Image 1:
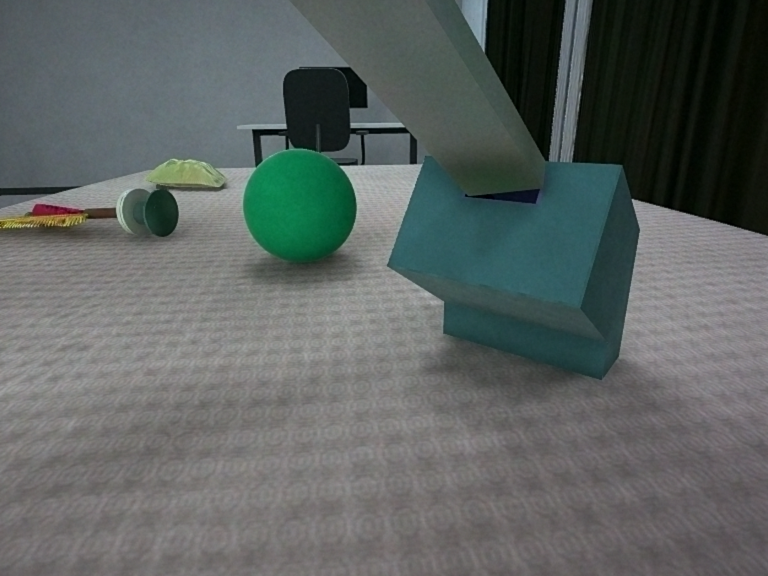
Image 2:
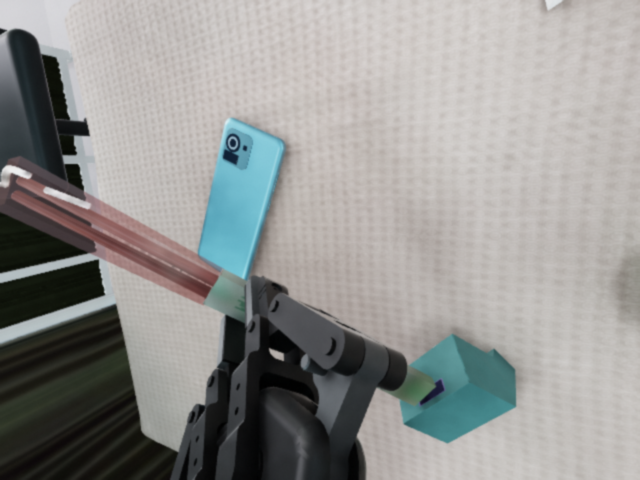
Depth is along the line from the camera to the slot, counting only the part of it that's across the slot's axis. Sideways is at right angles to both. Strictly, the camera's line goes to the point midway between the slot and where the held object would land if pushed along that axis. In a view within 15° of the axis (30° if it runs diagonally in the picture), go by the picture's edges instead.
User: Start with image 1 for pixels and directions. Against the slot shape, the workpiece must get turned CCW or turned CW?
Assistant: CW
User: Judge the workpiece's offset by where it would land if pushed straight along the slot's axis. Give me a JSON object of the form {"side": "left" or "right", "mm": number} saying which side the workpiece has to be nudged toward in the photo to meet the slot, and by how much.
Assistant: {"side": "left", "mm": 2}
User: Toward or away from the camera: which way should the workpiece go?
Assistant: Away from the camera
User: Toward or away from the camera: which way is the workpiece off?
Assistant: Toward the camera
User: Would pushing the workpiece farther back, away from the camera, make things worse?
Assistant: No
